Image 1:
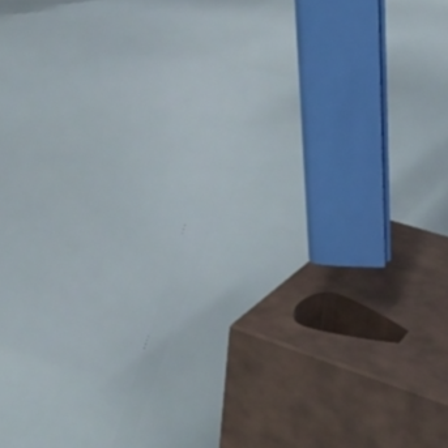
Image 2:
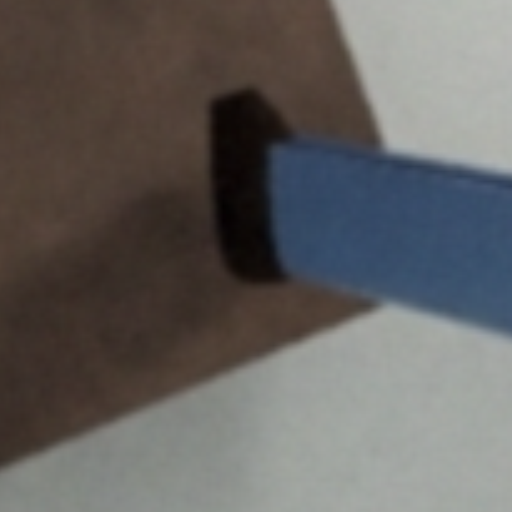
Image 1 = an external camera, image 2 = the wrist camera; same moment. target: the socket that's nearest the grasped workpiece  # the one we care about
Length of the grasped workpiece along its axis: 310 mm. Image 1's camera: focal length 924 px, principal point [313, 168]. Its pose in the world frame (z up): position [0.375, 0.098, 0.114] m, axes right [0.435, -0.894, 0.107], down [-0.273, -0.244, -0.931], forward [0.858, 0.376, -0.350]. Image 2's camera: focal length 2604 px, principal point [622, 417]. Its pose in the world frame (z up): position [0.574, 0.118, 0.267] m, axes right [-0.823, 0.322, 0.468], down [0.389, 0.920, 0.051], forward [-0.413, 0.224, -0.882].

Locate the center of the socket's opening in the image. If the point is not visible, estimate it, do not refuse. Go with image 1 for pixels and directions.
[350, 319]
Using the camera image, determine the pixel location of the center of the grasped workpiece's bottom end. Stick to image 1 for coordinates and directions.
[349, 257]
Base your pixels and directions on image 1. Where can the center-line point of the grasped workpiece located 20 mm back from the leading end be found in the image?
[344, 133]
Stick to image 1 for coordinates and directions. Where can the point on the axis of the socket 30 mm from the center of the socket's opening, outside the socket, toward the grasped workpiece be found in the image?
[375, 138]
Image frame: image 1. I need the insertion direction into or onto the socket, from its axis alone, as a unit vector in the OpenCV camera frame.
[-0.11, 0.93, 0.35]
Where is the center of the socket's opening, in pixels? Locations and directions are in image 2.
[266, 186]
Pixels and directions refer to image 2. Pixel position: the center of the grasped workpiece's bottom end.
[304, 207]
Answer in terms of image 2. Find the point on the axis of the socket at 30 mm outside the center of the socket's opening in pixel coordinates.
[396, 175]
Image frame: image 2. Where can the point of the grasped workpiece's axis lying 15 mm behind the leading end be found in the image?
[385, 226]
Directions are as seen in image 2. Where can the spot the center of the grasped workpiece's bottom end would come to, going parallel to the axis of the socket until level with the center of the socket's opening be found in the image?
[265, 209]
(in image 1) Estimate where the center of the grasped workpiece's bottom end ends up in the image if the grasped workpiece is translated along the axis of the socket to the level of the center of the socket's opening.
[341, 312]
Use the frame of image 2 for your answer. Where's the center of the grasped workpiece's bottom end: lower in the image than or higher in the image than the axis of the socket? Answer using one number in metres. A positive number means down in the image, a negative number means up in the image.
+0.0022
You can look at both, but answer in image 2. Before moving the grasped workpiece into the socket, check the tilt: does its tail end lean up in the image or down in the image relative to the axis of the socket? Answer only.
Down
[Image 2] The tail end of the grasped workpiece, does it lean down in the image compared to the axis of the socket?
Yes
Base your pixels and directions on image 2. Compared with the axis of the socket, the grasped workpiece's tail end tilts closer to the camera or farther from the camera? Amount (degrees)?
5° farther
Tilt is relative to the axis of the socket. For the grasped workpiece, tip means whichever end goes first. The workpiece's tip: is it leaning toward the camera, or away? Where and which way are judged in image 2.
toward
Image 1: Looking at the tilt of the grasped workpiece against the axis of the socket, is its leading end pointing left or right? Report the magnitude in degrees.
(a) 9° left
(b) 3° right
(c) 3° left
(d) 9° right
d
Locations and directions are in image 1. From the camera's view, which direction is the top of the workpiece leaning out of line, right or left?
Left
